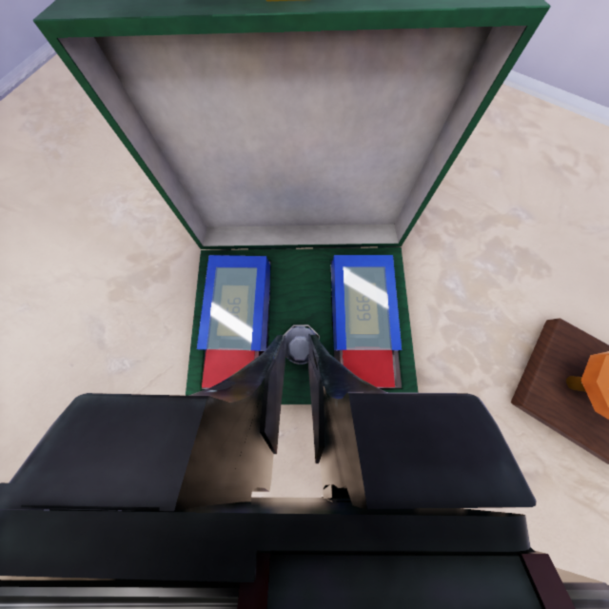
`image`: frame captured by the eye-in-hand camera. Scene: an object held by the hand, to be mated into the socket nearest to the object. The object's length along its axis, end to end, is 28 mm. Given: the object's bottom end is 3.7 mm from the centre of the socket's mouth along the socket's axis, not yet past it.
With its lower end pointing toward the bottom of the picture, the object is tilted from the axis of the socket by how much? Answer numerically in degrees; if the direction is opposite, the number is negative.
-10

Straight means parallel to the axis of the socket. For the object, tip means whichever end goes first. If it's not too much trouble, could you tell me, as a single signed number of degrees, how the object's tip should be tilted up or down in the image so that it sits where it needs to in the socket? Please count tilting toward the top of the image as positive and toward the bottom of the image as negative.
-10°

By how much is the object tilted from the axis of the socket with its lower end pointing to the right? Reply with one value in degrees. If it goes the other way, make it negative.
0
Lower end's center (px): (300, 343)
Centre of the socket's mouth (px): (300, 343)
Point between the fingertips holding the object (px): (299, 331)
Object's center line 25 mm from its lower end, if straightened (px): (299, 341)
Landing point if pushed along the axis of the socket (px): (301, 343)
